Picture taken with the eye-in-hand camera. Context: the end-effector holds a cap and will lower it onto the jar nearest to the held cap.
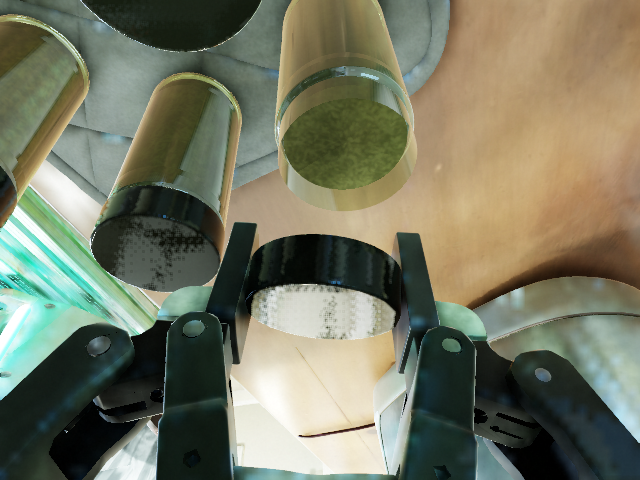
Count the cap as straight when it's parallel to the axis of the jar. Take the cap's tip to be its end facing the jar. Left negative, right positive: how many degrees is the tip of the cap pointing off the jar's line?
8°

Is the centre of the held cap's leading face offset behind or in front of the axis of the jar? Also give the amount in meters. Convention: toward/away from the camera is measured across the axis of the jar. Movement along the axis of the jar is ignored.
behind, 0.0234 m

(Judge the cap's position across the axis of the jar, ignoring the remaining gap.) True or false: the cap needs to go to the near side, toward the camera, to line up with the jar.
True

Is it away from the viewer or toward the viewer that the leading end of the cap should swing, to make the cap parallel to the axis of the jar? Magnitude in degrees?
away, 12°

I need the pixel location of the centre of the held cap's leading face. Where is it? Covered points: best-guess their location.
[325, 272]

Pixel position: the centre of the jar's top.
[345, 143]

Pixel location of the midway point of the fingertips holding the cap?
[325, 247]

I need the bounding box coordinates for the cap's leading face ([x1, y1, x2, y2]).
[251, 233, 401, 300]

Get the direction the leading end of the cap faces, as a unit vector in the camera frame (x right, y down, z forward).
[0.10, -0.86, 0.50]

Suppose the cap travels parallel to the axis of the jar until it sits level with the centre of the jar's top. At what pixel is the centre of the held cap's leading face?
[322, 202]

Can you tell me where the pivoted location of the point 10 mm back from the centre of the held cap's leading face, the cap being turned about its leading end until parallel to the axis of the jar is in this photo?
[327, 300]
